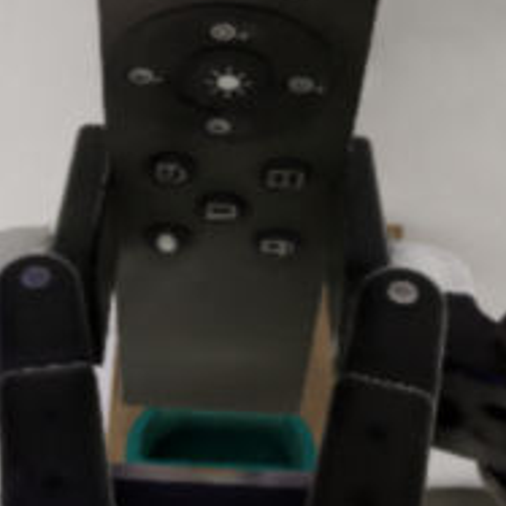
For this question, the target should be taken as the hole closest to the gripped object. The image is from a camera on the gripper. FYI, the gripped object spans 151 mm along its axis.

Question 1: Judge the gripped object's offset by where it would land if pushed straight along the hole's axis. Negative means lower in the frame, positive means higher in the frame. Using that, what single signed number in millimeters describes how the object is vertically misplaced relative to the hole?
+1.8 mm
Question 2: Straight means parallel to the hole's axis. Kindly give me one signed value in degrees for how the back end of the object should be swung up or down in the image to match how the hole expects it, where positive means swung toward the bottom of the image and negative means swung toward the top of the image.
+9°
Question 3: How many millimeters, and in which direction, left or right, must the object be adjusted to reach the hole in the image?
2.9 mm, right
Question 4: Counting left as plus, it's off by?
2.9 mm
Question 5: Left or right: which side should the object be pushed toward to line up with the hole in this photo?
right
